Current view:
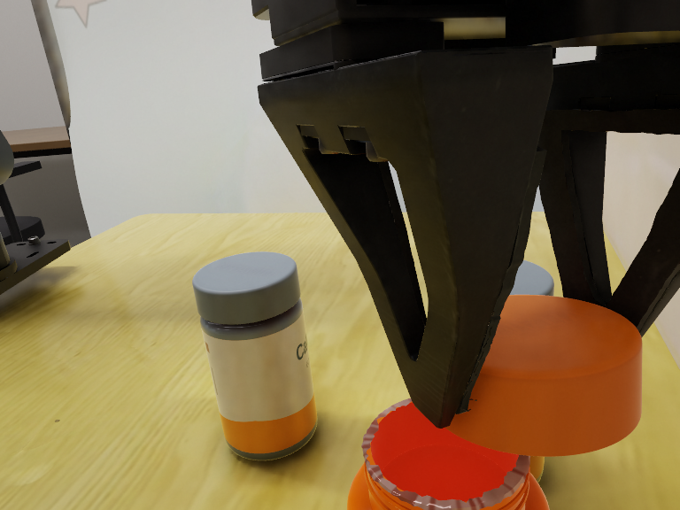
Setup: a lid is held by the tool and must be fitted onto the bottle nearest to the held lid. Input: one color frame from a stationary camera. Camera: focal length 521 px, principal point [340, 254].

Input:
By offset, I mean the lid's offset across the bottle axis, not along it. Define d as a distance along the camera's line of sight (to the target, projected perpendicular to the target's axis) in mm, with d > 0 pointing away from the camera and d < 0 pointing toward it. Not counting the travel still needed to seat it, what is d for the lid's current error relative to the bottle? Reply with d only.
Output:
11.5
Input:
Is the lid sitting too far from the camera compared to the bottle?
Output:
Yes
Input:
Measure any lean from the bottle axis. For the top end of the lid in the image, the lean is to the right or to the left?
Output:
left
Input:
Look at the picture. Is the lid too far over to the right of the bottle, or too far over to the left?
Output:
right
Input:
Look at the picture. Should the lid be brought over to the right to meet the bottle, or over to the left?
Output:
left
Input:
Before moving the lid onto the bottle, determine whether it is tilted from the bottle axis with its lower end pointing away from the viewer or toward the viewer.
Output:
Toward
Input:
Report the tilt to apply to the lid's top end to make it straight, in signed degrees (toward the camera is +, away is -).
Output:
+7°
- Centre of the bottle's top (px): [443, 442]
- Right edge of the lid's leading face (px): [638, 399]
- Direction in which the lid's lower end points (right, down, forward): [0.11, 0.97, 0.24]
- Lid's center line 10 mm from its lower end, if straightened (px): [527, 361]
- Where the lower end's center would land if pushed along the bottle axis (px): [525, 420]
